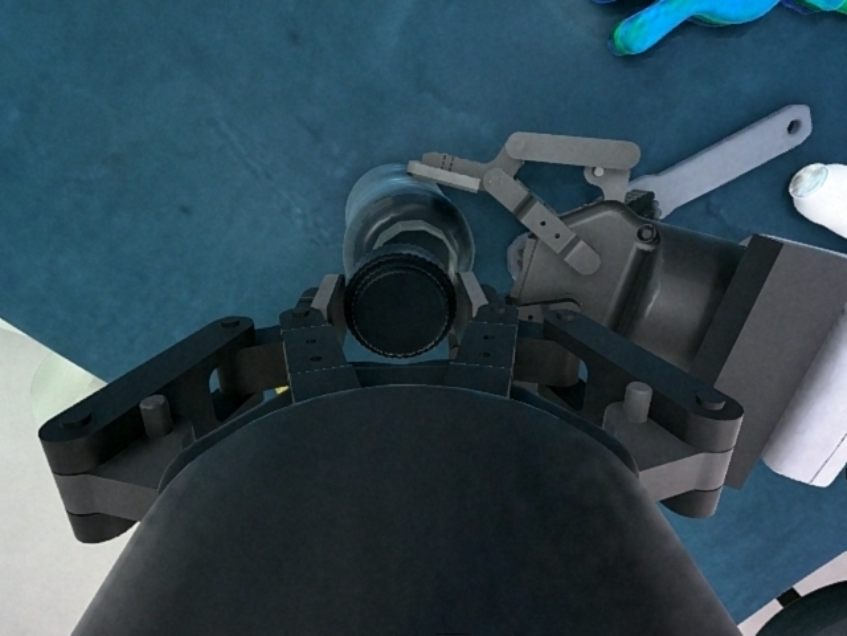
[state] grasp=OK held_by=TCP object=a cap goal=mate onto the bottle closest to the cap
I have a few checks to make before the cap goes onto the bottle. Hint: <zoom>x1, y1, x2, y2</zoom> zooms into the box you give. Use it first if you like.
<zoom>300, 200, 500, 400</zoom>
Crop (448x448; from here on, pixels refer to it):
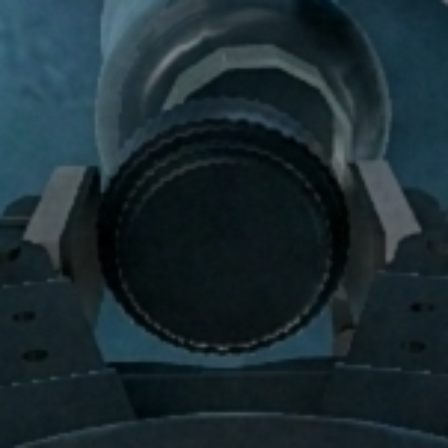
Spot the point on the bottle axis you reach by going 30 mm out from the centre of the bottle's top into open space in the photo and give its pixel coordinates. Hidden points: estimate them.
(272, 212)
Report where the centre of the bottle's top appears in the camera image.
(255, 156)
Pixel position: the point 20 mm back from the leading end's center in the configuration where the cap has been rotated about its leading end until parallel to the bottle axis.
(231, 255)
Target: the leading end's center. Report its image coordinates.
(222, 212)
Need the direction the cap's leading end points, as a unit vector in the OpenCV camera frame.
[-0.04, -0.38, 0.92]
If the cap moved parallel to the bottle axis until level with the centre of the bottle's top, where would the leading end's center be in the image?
(219, 194)
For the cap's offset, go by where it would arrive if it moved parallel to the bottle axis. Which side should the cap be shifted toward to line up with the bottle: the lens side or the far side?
the lens side
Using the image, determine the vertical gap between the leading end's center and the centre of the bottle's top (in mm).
9.7 mm
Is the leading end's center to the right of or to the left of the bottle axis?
Left
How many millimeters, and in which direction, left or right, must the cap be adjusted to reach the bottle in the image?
7.9 mm, right
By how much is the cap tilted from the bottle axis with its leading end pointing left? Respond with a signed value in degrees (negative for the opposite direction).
-4
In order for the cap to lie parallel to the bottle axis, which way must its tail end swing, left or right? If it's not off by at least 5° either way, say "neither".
neither
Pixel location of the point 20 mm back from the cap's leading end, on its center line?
(222, 255)
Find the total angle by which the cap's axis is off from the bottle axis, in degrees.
4°
